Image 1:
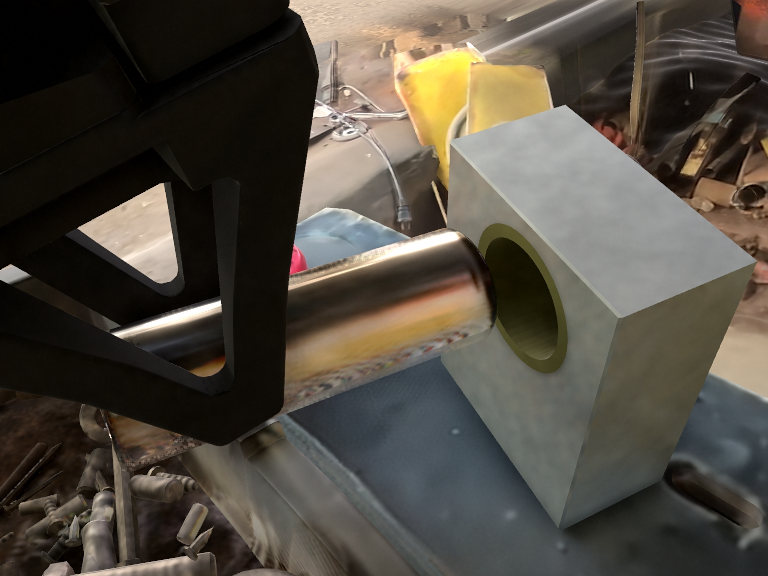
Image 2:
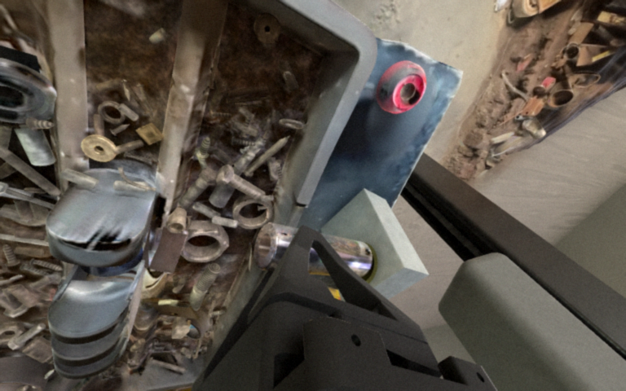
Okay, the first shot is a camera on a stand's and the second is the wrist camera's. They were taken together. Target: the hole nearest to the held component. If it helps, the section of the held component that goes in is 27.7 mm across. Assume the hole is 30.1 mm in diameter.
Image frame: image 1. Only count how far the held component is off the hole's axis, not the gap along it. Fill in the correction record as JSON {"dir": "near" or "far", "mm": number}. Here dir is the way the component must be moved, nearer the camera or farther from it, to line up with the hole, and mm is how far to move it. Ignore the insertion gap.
{"dir": "near", "mm": 3.3}

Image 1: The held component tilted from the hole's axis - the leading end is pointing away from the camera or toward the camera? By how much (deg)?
Away, 6°

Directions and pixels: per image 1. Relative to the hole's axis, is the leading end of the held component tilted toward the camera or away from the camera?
Away

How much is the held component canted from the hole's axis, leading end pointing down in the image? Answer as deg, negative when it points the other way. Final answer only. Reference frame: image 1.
1
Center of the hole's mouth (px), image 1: x=518, y=298
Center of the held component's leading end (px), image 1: x=464, y=283
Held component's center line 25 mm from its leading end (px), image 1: x=368, y=317
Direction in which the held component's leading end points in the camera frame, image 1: [0.87, -0.30, 0.39]
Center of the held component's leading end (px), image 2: x=359, y=259
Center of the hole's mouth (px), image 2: x=359, y=264
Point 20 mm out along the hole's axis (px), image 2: x=342, y=259
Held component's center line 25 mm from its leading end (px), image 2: x=335, y=256
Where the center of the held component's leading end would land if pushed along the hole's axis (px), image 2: x=367, y=261
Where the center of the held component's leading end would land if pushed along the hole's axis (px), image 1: x=500, y=269
